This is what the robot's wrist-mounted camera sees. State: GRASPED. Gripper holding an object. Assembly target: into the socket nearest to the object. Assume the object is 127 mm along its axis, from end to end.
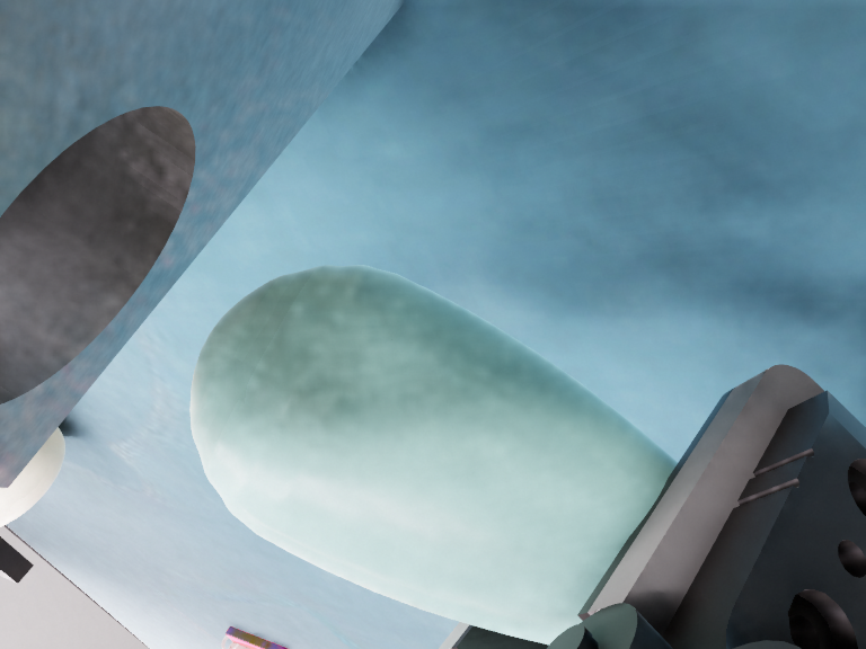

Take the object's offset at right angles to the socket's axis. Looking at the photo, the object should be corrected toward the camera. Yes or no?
Yes

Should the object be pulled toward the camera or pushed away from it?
pulled

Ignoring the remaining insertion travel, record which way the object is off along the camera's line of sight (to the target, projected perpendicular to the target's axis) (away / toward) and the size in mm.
Away, 6.2 mm

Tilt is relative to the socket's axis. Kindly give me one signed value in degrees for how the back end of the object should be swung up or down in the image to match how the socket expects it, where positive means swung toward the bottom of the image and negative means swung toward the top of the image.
+6.4°

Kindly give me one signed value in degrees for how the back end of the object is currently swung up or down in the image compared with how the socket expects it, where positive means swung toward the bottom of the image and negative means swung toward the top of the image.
-6.4°

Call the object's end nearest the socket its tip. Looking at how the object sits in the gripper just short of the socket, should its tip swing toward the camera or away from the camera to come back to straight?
Its tip should swing 3.6° away from the camera.

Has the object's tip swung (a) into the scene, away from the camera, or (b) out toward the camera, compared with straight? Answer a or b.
b
